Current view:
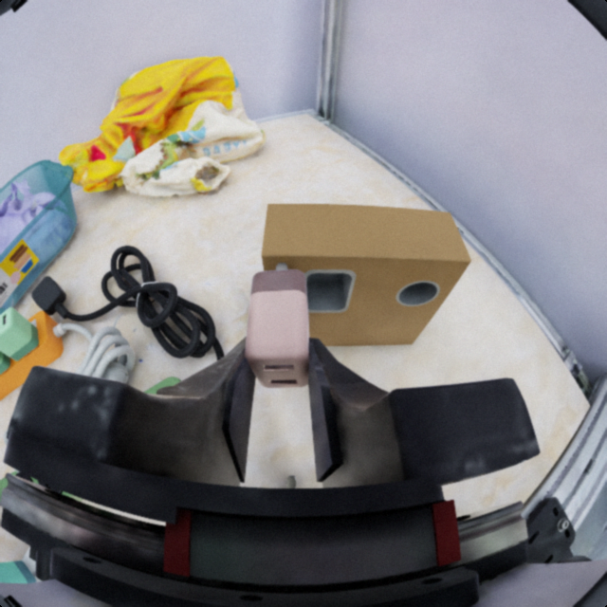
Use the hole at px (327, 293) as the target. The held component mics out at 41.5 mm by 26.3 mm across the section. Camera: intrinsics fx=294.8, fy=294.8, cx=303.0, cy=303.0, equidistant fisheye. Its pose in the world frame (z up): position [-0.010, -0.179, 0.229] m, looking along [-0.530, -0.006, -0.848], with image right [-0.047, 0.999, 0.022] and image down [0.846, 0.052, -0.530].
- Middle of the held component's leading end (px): (283,270)
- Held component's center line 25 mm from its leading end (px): (282,307)
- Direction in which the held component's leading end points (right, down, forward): [-0.02, -0.82, 0.57]
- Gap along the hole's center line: 0.19 cm
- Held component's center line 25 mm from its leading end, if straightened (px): (281,308)
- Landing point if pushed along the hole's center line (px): (283,268)
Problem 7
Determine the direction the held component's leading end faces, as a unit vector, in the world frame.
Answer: [-1.00, -0.06, -0.05]
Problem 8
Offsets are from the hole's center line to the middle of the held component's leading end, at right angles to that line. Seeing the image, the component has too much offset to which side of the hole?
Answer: The left
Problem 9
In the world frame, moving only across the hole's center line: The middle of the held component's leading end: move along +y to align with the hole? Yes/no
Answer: Yes
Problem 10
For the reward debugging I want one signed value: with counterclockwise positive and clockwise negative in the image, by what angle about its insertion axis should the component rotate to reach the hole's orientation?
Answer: -4°
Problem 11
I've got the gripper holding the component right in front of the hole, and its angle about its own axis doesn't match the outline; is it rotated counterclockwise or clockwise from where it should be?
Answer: It's rotated 4° counterclockwise from where it should be.
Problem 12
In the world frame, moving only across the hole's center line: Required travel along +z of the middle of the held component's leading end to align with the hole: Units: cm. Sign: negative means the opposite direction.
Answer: -2.50
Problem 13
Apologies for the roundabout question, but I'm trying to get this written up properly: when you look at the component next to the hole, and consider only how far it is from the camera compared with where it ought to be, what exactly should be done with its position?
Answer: Move it farther from the camera
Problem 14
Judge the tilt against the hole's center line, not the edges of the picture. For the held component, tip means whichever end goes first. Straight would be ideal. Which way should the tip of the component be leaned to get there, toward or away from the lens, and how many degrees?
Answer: Toward the lens, 3°
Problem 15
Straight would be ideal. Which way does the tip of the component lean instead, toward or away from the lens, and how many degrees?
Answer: Away from the lens, 3°
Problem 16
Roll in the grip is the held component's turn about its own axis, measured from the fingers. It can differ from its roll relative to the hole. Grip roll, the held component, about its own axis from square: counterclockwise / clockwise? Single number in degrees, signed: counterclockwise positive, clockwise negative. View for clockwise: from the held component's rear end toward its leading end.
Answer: +5
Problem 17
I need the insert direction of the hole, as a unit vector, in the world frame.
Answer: [-1.00, -0.05, 0.00]
